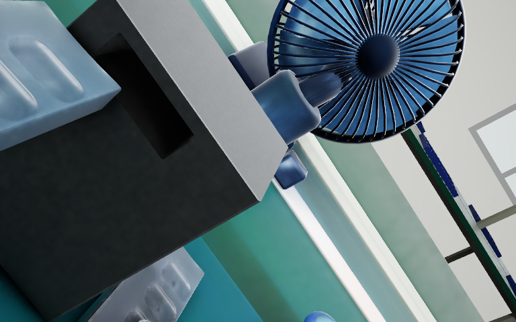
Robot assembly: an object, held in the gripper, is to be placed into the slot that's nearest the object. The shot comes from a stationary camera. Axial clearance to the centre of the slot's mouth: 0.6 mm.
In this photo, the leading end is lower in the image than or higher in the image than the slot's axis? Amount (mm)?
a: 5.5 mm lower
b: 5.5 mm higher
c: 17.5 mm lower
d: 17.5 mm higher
d
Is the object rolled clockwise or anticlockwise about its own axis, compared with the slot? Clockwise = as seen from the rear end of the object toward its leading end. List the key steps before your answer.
Across its leading end, its midline runs from [33, 11] to [112, 99]
Matched to the slot, that would run from [37, 7] to [108, 102]
So it's rolled about 6° anticlockwise
Answer: Anticlockwise
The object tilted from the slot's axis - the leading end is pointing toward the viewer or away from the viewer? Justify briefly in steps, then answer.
Leading end at [73, 56]
30 mm back along its center line: [6, 68]
If it were straight, that would be at [2, 70]
The difference has a component of 4.3 px toward the viewer
At about 3.48 px/mm, that's 4.3 / 3.48 = 1.2 mm
Its rear end leans asin(1.2 / 30) = 2° that way, so its leading end points away from the viewer
Answer: Away
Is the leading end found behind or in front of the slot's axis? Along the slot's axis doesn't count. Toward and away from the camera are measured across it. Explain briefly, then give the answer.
Leading end at [73, 56], slot at [142, 98]
Gap along the axis ≈ 0.6 mm
Pushed straight in, it lands at [74, 55]
Its miss has a component of 47.8 px away from the viewer
Scale that way ≈ 2.98 px/mm
Offset = 47.8 / 2.98 = 16.0 mm
Answer: Behind
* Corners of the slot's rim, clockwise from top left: [87, 58], [120, 31], [196, 137], [162, 160]
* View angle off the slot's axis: 28°
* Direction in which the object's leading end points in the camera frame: [0.17, -0.30, 0.94]
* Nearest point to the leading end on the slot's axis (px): [141, 98]
